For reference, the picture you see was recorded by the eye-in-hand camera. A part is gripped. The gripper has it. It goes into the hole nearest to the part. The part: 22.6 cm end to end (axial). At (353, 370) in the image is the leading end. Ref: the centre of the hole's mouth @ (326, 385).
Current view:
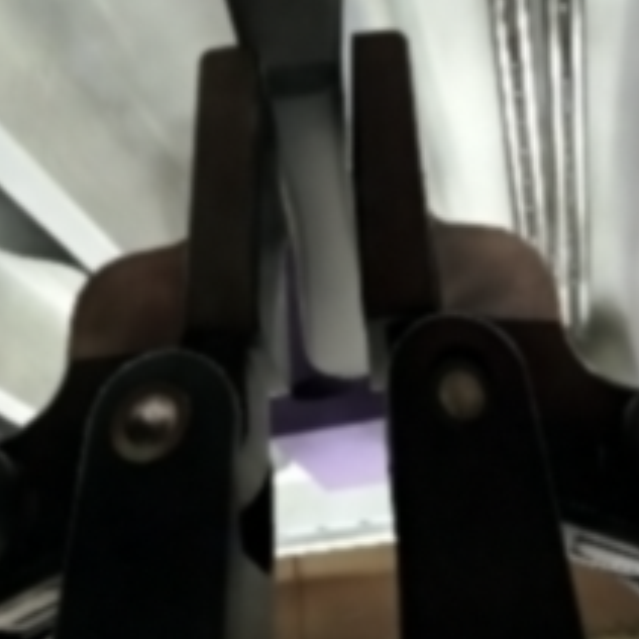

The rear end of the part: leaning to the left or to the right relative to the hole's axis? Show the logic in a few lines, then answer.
Leading end at (353, 370)
50 mm back along its center line: (339, 285)
If it were straight, that would be at (291, 278)
The difference has a component of 47.4 px to the right
At about 4.89 px/mm, that's 47.4 / 4.89 = 9.7 mm
Its rear end leans asin(9.7 / 50) = 11° that way, so its leading end points to the left
Final answer: right
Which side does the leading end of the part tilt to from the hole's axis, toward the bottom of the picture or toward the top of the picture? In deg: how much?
up, 3°
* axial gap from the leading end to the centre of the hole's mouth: 9.3 mm
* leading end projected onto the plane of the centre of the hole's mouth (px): (361, 383)
